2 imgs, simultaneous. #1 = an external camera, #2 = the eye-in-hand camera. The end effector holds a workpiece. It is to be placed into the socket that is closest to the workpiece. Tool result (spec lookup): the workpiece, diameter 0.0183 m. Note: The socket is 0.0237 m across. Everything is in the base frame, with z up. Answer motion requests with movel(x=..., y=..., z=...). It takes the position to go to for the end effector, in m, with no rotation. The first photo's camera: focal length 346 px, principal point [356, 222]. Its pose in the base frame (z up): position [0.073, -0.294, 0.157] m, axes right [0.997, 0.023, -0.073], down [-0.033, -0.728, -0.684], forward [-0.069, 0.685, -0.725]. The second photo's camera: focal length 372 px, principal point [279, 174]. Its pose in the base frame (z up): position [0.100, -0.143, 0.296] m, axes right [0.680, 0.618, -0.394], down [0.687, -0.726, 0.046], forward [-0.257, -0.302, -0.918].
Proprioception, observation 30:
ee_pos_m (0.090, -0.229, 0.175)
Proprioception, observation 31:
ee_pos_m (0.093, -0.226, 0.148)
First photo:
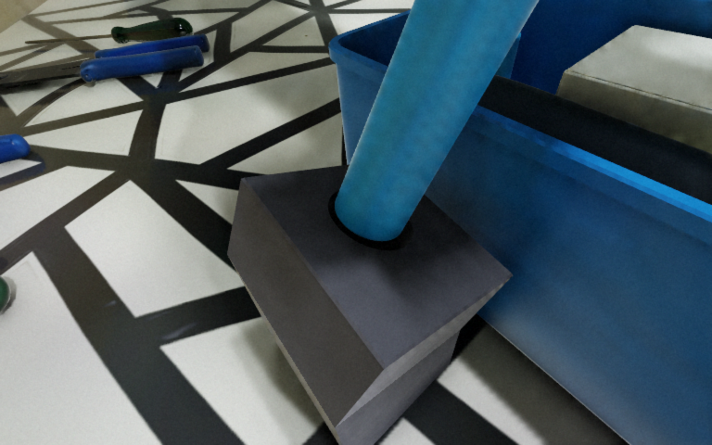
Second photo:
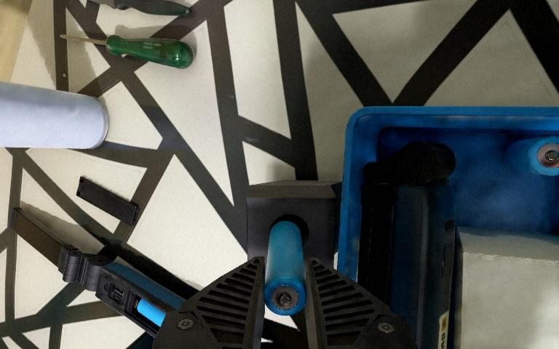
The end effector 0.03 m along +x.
movel(x=0.123, y=-0.226, z=0.148)

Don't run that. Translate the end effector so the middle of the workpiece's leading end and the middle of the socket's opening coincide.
movel(x=0.094, y=-0.224, z=0.146)
